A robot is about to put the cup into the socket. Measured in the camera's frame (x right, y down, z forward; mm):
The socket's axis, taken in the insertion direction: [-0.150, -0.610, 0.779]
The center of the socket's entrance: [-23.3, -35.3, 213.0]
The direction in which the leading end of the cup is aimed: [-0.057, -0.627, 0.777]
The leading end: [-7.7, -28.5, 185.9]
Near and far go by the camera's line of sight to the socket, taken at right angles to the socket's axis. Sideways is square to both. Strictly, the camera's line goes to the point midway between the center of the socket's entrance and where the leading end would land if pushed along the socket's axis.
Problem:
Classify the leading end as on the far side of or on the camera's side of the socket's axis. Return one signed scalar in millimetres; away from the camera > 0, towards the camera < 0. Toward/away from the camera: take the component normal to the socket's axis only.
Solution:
-9.9
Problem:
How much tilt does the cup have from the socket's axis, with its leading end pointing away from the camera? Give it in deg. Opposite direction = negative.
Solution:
0
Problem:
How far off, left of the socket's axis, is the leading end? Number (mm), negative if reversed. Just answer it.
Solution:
-12.8
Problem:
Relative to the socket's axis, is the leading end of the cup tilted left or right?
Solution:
Right
